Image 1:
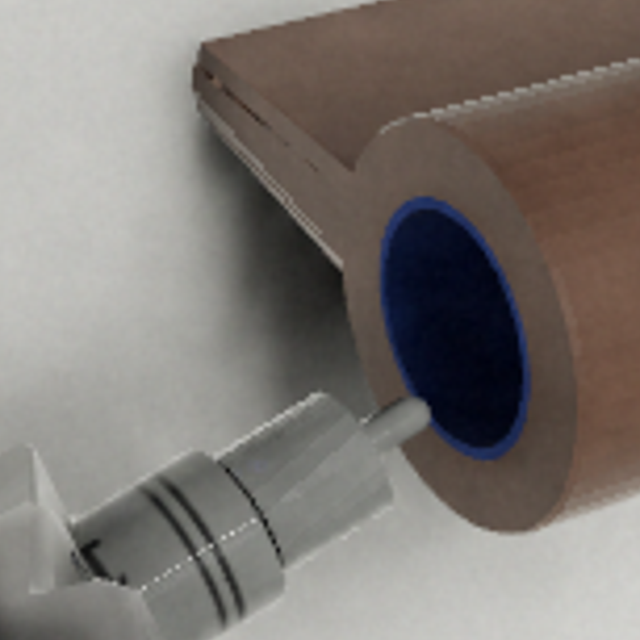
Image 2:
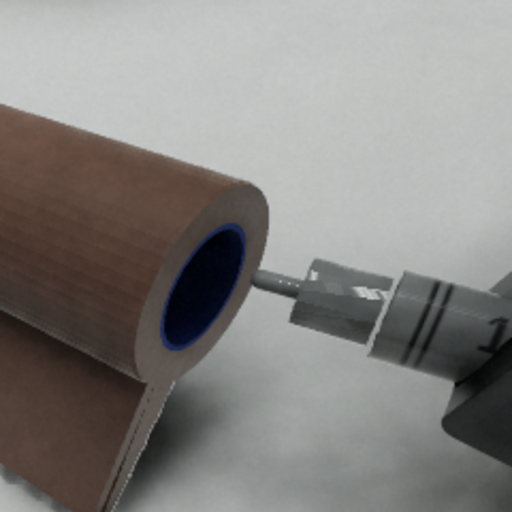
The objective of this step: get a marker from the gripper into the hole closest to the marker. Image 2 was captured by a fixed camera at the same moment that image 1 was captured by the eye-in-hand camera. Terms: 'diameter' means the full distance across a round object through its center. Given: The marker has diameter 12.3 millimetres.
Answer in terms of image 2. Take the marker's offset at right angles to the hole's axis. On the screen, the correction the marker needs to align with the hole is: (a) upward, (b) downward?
(b) downward

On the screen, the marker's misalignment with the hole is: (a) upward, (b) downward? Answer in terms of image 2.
(a) upward

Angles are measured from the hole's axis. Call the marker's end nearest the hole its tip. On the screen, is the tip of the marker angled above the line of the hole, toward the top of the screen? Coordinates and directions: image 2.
No

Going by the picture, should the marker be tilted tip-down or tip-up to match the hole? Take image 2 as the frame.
tip-up

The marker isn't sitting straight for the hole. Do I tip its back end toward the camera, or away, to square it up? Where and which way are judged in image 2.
Toward

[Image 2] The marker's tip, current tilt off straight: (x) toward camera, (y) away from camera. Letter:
x

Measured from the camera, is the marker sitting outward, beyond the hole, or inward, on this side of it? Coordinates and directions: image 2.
Outward

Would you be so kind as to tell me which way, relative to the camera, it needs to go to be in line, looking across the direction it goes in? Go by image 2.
Toward the camera
